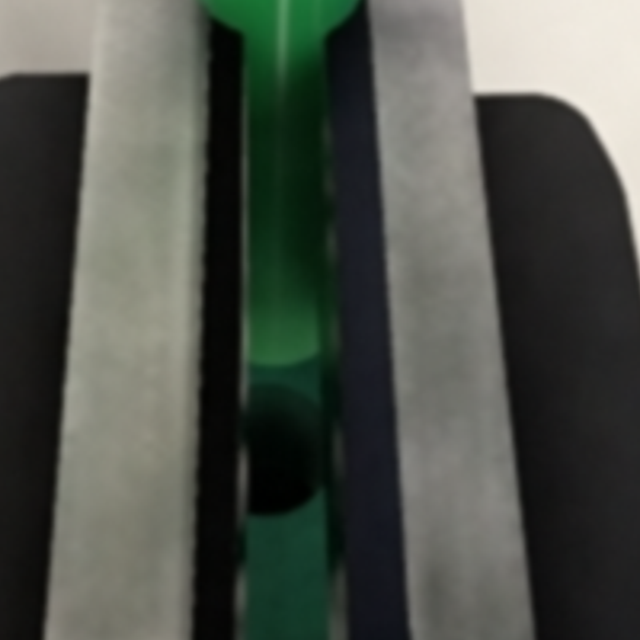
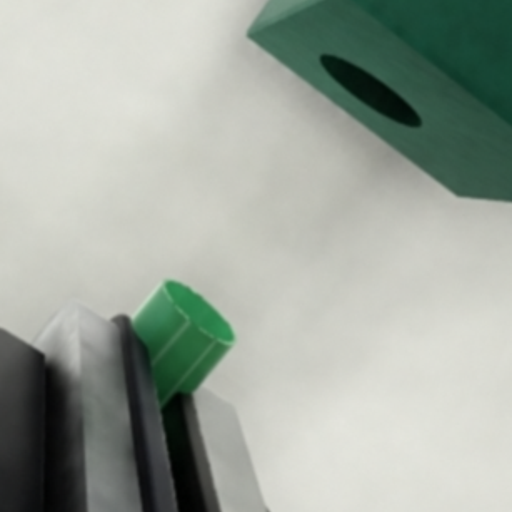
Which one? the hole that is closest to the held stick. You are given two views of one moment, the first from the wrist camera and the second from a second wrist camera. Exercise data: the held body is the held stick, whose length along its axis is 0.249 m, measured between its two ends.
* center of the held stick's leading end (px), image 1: (273, 310)
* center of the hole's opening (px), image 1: (263, 448)
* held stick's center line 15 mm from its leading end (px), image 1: (279, 142)
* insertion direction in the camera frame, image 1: [-0.06, 0.37, 0.93]
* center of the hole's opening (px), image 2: (370, 91)
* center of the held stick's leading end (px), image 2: (199, 311)
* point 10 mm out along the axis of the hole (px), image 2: (302, 190)
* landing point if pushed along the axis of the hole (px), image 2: (353, 87)
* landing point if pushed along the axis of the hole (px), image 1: (270, 415)

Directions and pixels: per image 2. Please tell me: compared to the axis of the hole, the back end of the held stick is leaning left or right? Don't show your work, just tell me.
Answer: left

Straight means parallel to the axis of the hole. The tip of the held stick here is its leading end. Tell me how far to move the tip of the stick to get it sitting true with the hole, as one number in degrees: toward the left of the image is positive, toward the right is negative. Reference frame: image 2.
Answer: 6°

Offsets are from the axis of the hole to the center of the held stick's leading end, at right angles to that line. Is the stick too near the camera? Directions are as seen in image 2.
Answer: No

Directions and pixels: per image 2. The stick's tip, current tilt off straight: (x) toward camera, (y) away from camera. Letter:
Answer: x

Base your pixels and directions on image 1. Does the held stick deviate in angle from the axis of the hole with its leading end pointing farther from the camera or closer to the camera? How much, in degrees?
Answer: 16 degrees closer
